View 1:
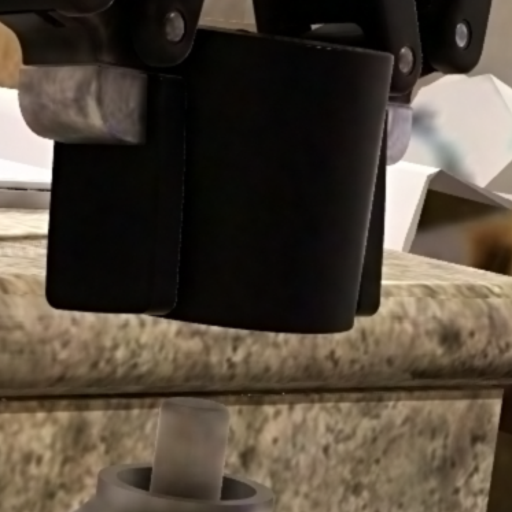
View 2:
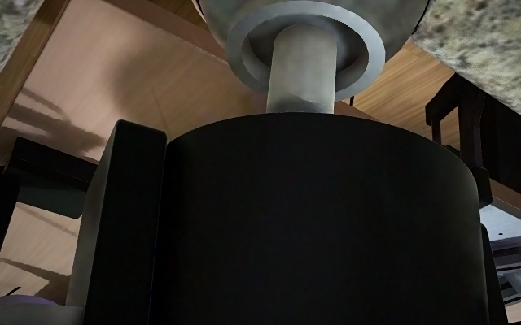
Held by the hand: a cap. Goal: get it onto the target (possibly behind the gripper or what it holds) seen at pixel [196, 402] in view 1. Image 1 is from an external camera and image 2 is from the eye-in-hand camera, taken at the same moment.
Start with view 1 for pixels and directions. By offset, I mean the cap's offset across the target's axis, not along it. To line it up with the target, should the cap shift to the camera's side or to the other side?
the camera's side
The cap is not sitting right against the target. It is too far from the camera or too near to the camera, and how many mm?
Too far from the camera, by 2.9 mm.
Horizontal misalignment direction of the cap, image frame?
left
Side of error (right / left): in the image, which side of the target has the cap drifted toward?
Left
